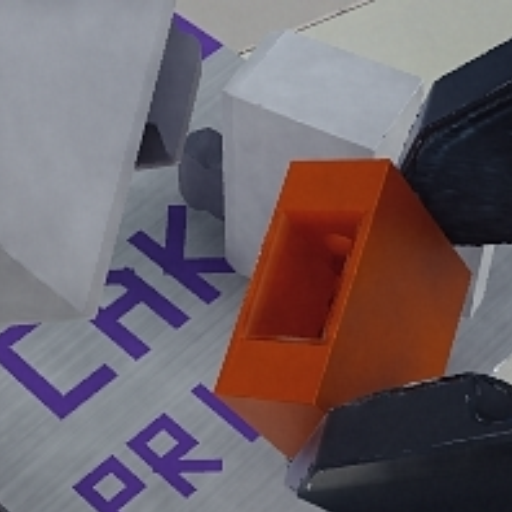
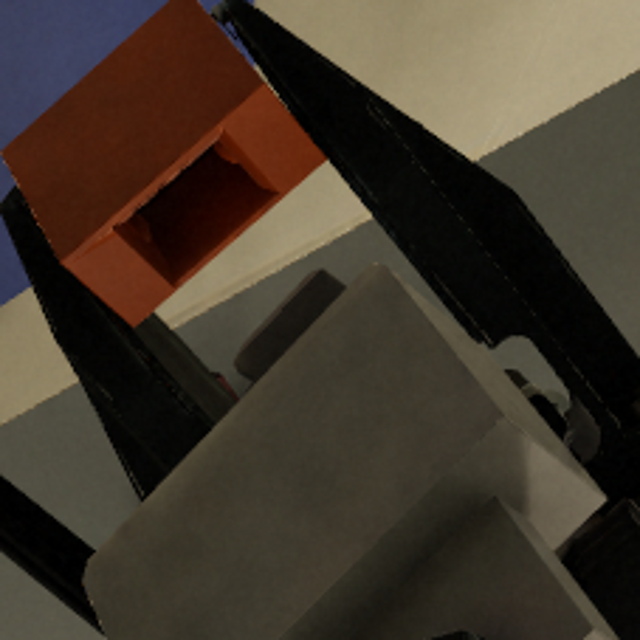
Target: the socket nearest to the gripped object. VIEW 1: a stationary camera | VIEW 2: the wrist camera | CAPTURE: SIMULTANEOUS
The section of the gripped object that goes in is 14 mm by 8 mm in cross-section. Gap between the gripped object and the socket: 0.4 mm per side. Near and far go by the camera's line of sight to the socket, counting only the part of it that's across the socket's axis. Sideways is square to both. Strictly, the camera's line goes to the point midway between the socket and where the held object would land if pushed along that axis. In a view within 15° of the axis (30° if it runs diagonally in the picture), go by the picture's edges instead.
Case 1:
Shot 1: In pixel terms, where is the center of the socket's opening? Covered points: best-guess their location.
[303, 275]
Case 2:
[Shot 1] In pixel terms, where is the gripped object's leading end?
[171, 122]
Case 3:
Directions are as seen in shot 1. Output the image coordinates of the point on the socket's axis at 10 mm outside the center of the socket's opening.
[262, 232]
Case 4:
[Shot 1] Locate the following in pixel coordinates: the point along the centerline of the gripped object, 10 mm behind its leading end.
[118, 65]
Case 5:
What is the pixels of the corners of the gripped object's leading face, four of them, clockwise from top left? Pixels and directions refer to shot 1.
[157, 77], [209, 67], [185, 170], [132, 178]
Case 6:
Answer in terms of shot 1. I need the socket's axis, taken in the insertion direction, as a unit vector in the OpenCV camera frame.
[0.52, 0.42, 0.74]
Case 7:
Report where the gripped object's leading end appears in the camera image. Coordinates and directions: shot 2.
[291, 319]
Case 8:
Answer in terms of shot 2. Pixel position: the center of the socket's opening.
[197, 209]
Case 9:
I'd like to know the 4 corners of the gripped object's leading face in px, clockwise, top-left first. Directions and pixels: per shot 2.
[311, 261], [350, 292], [271, 374], [231, 346]
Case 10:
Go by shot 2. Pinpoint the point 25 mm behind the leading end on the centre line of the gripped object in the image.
[385, 456]
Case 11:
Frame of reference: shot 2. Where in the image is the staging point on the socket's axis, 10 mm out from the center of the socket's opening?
[224, 251]
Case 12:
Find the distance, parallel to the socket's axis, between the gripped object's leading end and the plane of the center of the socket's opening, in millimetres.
29 mm
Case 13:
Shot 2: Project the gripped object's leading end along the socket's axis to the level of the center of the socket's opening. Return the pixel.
[205, 190]
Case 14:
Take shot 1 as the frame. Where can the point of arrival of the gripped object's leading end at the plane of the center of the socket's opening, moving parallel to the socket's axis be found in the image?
[299, 258]
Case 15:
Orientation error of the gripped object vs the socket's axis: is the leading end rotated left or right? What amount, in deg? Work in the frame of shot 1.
1 degree left
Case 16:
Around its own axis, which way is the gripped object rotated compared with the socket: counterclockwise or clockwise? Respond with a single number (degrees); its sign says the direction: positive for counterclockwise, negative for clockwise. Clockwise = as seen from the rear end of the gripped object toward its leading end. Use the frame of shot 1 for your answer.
7
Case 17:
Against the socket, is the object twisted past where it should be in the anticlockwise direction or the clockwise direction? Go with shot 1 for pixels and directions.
anticlockwise
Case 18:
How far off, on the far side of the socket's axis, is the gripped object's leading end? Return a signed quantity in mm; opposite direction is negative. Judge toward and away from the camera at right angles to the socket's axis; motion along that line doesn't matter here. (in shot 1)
2
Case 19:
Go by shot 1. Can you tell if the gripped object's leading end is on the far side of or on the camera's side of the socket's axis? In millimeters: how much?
2 mm to the far side
